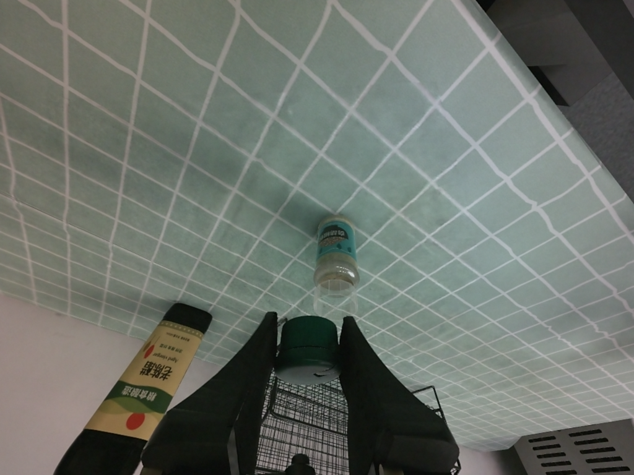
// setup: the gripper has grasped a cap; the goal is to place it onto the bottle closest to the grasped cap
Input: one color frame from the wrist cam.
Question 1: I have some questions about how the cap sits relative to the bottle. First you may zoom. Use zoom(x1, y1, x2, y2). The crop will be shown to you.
zoom(230, 240, 410, 420)
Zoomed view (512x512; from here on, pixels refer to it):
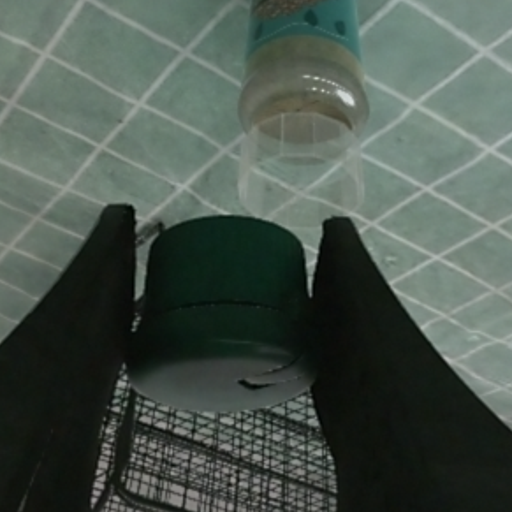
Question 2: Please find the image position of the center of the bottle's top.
(301, 194)
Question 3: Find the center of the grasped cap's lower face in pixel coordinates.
(227, 255)
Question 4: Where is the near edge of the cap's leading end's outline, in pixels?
(226, 213)
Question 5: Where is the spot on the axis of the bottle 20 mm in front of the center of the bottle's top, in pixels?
(301, 272)
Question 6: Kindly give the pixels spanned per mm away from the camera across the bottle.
2.5
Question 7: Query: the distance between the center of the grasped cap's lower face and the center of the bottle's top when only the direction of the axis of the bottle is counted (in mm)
21.4
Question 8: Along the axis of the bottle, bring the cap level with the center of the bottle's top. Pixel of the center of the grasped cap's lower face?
(235, 172)
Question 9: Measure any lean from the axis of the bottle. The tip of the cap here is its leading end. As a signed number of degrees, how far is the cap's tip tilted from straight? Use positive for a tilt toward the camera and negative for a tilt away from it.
+4°
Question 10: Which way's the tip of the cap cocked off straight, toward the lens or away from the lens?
Toward
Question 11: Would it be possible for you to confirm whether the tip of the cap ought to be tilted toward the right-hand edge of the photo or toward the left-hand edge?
It ought to be tilted toward the right-hand edge.
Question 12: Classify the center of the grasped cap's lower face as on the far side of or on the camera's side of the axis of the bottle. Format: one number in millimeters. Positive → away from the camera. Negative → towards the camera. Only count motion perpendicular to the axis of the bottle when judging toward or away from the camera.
-7.1
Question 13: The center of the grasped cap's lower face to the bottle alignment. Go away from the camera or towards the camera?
away
